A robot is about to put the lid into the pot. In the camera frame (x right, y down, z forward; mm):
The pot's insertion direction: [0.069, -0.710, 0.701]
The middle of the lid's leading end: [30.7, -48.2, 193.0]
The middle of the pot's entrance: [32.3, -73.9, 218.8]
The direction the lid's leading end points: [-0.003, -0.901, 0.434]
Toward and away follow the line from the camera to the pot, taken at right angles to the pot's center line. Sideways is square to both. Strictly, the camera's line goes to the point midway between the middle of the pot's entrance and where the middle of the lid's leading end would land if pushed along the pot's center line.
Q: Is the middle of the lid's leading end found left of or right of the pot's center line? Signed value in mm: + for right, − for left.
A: 1.0
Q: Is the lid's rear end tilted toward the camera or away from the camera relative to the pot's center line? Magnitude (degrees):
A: Away, 19 degrees
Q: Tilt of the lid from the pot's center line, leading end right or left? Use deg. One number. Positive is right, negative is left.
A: -1
